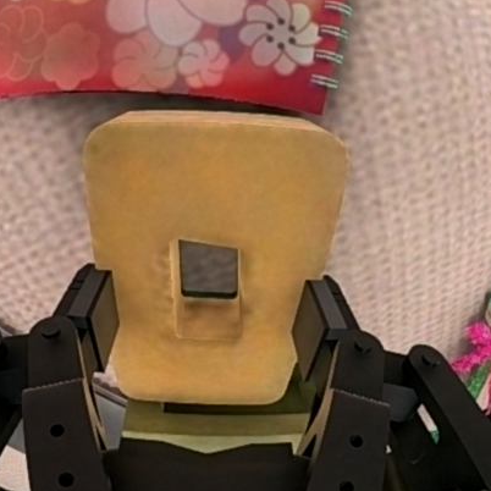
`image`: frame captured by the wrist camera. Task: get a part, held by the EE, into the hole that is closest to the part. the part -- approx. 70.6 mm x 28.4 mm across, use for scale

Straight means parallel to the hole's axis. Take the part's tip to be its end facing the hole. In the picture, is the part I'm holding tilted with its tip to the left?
No
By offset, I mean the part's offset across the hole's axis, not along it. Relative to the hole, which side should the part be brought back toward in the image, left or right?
Right
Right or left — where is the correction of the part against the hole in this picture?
Right
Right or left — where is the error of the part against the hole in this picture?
Left
